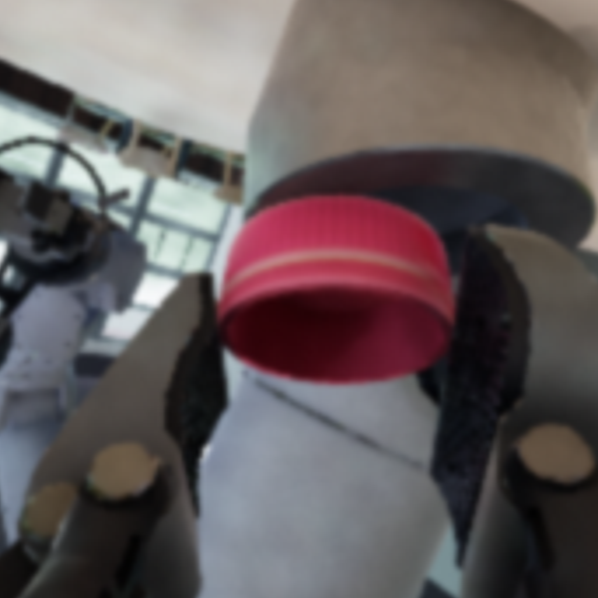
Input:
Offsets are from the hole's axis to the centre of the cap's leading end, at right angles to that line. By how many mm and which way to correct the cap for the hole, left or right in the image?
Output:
15 mm right
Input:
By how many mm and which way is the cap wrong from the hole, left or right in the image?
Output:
15 mm left
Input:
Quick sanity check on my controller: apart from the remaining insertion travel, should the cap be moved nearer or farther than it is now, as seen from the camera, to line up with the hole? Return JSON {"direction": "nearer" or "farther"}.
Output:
{"direction": "farther"}
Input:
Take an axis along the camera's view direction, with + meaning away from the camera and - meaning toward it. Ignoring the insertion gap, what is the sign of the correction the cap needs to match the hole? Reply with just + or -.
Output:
+
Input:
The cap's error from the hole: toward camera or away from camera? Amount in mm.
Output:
Toward camera, 5 mm.
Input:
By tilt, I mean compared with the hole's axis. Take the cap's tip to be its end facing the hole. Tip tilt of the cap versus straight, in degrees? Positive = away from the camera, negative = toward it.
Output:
+8°
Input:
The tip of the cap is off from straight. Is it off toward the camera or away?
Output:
away
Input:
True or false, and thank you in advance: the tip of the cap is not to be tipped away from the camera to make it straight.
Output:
True
